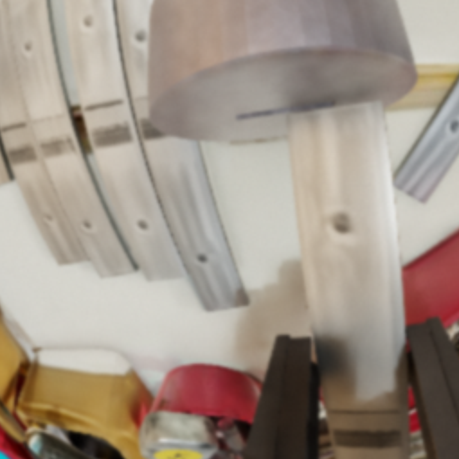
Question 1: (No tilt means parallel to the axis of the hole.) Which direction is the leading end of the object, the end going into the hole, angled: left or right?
right

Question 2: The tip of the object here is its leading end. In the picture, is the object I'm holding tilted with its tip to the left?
No

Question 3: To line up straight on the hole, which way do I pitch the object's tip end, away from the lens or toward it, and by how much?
Away from the lens, 1.8°

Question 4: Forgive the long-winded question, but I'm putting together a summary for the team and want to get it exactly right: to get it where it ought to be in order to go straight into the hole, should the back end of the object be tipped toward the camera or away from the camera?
Toward

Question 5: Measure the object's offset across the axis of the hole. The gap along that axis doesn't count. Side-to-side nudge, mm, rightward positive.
-16.2 mm
